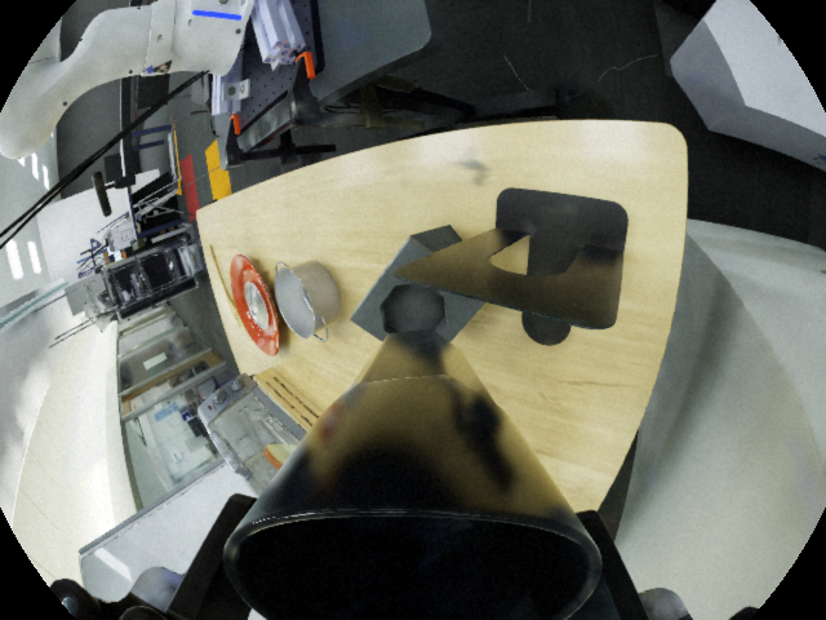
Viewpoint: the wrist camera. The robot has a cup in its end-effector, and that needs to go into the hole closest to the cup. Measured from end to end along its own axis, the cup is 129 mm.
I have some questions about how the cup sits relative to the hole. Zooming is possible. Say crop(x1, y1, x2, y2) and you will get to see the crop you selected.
crop(200, 130, 690, 620)
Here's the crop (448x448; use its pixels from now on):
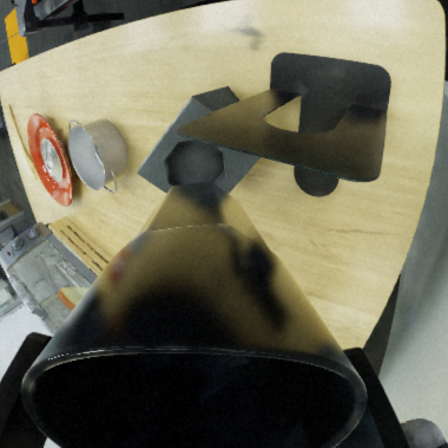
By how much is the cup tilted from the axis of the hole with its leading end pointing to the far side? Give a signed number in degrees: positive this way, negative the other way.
10.4
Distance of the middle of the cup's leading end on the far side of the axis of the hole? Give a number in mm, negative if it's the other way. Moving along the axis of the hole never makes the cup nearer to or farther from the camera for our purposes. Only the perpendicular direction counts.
-8.4
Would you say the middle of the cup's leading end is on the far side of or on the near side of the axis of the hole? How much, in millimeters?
near side, 8.4 mm
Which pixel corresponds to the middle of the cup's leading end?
[198, 225]
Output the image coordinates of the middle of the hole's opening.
[195, 168]
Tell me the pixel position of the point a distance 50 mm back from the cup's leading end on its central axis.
[196, 271]
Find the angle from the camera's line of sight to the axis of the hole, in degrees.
22.8°
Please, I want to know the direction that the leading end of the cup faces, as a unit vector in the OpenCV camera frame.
[0.02, -0.20, 0.98]
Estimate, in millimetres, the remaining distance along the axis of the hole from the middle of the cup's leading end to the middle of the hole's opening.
Hard to tell from this far: roughly 91 to 119 mm. A closer look would settle it.
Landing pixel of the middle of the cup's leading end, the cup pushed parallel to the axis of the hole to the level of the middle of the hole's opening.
[198, 160]
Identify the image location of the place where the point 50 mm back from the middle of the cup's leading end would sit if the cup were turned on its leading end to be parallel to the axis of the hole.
[197, 286]
